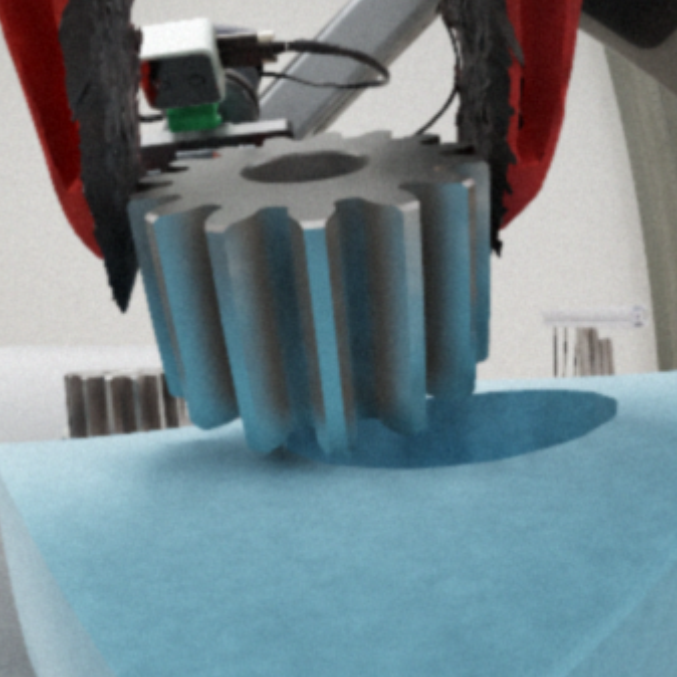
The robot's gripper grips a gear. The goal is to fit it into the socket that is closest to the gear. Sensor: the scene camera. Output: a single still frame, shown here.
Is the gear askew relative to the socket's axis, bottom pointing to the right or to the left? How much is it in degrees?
1° left
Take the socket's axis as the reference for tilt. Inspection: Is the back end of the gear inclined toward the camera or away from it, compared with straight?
The back end is inclined 28° toward the camera.
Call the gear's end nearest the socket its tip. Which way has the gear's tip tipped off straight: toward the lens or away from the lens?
Away from the lens, by 28°.
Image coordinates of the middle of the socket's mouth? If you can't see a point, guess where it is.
(451, 421)
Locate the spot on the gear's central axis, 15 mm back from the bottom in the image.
(314, 248)
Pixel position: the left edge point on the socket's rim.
(284, 435)
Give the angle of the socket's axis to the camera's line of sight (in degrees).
78
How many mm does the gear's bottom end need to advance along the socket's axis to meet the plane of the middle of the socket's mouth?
11.0 mm
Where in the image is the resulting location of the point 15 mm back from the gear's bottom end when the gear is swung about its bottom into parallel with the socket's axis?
(316, 241)
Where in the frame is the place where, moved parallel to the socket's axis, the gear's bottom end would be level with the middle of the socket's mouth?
(333, 432)
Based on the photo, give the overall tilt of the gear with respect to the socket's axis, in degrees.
28
